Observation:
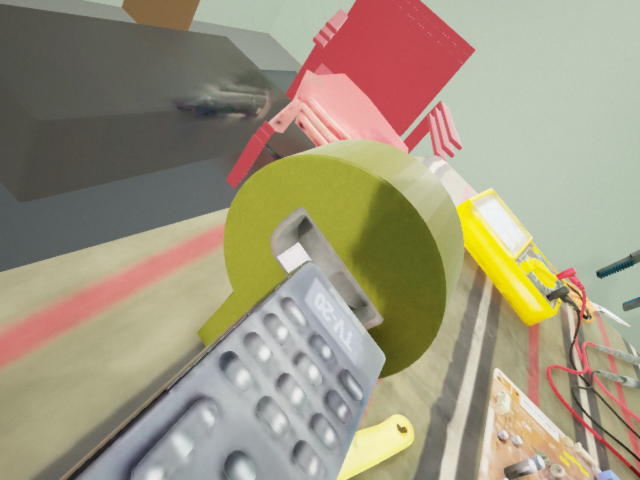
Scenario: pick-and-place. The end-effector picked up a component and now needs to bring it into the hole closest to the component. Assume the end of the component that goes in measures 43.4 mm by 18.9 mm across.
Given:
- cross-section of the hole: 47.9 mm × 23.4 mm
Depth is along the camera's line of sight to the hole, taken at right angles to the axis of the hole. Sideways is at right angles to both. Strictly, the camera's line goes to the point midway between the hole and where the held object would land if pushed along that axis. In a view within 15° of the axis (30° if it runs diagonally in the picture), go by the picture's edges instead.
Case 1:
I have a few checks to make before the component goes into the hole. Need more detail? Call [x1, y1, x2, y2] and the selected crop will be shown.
[80, 110, 450, 480]
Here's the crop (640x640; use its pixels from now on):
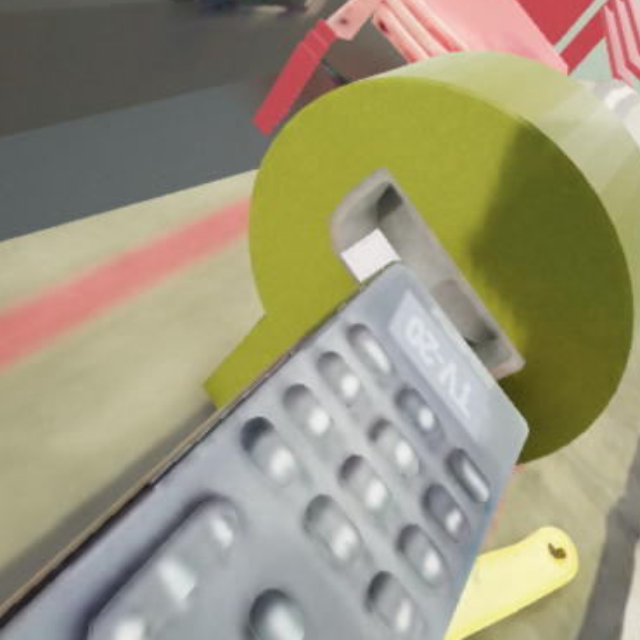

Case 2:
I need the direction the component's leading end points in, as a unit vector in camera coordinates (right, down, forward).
[0.39, -0.36, 0.85]

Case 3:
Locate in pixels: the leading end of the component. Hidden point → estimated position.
(432, 360)

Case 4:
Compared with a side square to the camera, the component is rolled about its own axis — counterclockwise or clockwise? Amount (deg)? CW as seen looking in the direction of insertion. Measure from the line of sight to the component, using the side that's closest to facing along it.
21.3° clockwise

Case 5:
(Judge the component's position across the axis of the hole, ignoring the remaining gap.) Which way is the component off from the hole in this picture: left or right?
right

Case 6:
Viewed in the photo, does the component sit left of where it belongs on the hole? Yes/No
No

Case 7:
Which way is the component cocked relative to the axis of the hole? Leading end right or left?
left

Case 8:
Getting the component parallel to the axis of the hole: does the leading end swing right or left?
right

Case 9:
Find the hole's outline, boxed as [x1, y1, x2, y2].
[339, 181, 506, 380]

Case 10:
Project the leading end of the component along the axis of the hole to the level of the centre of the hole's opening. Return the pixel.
(466, 320)

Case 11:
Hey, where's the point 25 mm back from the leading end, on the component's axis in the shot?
(378, 438)

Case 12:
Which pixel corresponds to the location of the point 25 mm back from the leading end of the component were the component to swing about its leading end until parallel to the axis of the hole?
(369, 434)

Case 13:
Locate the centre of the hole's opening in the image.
(415, 290)
